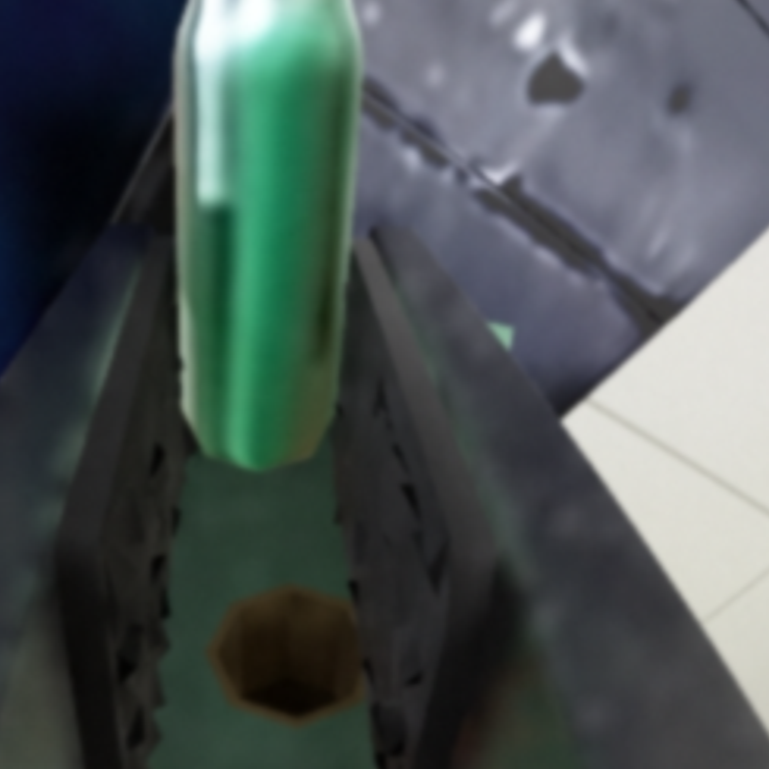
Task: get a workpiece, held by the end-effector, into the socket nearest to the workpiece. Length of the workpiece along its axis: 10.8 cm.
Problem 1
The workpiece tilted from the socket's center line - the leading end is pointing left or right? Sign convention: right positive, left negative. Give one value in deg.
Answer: -2

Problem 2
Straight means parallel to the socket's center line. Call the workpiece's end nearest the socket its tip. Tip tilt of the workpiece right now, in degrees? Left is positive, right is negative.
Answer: +2°

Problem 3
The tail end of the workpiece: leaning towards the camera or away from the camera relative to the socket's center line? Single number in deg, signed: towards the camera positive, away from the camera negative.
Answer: 1

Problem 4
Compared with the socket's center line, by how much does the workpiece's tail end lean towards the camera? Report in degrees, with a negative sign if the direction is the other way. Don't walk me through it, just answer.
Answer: 1

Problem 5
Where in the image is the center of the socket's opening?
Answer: (293, 651)

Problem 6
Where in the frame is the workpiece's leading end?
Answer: (258, 428)

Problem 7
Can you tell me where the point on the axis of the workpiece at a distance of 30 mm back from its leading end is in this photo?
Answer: (267, 127)

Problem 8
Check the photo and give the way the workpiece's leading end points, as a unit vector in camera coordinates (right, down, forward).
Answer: [-0.02, 0.77, 0.64]

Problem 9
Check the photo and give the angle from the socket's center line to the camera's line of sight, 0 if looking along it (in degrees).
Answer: 34°

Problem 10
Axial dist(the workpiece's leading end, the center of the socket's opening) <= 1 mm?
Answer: No

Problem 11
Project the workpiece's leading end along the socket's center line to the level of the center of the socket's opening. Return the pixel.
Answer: (259, 651)

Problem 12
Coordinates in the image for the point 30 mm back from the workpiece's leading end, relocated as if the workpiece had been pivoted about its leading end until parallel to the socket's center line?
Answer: (256, 123)
